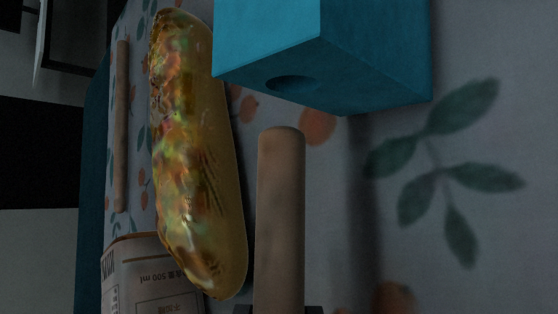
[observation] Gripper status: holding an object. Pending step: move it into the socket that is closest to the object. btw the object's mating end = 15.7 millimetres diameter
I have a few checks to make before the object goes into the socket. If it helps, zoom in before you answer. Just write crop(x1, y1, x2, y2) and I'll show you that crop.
crop(140, 60, 380, 300)
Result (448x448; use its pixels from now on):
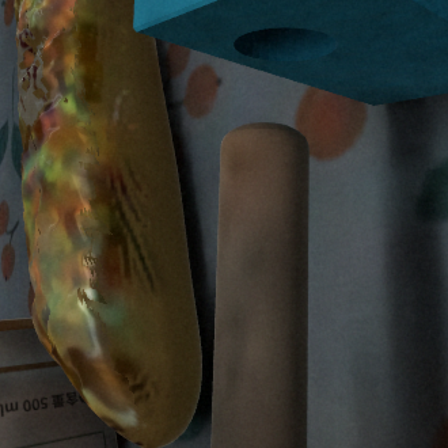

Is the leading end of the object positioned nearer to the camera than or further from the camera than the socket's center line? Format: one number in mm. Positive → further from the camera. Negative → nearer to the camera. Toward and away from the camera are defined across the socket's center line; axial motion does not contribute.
8

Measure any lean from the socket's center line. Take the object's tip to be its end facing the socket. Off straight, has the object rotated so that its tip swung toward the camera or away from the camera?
Away from the camera
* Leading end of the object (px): (265, 124)
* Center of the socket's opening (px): (285, 45)
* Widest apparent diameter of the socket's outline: 104 px
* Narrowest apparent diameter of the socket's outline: 34 px
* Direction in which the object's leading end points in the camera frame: [0.02, -0.99, 0.17]
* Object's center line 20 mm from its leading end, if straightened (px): (264, 236)
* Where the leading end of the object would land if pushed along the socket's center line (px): (266, 59)
